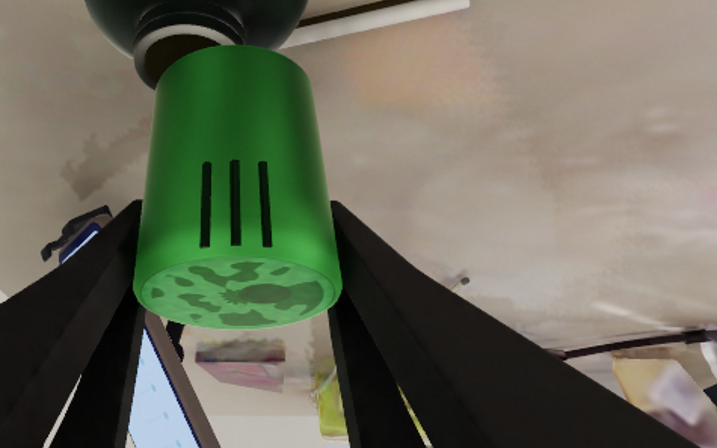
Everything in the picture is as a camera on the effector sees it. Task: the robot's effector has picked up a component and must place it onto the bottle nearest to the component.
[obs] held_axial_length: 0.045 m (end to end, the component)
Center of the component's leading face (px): [233, 99]
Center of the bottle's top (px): [188, 67]
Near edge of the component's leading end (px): [239, 42]
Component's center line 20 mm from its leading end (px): [235, 173]
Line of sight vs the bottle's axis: 47.9°
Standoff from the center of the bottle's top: 3.5 mm
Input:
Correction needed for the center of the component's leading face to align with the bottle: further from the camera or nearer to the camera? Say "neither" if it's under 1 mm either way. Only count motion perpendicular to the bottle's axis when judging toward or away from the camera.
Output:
Nearer
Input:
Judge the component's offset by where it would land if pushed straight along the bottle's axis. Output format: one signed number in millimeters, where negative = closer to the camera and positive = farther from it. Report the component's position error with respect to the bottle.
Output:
6.2
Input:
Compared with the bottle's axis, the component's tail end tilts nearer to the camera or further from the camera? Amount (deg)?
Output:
0.7° nearer
